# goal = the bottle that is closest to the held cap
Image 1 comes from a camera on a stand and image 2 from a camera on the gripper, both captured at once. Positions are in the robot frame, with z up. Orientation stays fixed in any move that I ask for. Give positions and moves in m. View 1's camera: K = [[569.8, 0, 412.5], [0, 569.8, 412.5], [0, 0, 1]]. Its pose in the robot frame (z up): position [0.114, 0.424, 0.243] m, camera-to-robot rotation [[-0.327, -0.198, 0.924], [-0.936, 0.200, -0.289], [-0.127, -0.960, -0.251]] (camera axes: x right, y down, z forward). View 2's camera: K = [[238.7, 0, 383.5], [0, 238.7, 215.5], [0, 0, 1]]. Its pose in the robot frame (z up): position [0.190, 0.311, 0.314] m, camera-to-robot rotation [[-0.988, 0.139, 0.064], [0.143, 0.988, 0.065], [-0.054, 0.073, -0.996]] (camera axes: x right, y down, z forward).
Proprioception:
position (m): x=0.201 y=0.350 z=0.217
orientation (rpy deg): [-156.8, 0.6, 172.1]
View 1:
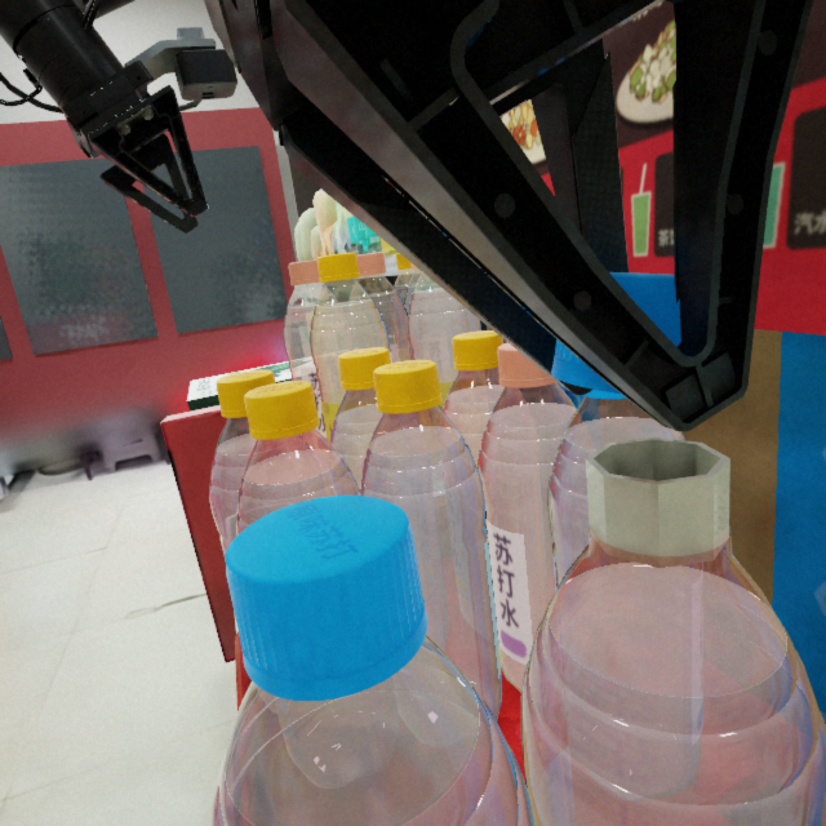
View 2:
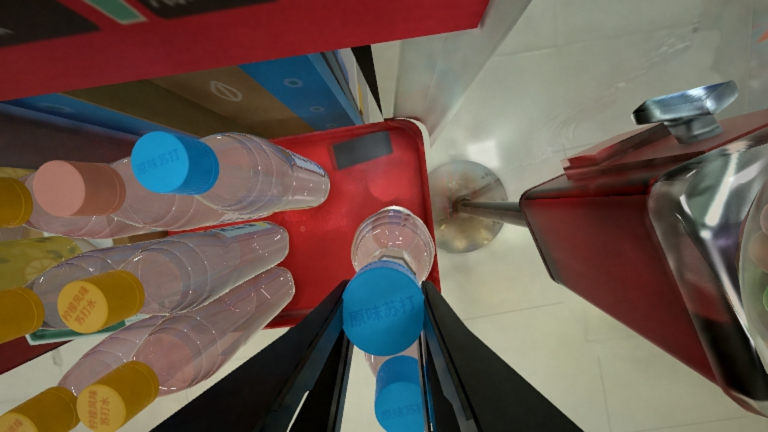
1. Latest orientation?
[-156.8, 0.6, 172.1]

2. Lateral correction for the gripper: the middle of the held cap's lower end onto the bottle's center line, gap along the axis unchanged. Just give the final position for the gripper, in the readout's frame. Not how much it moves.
x=0.199 y=0.348 z=0.217
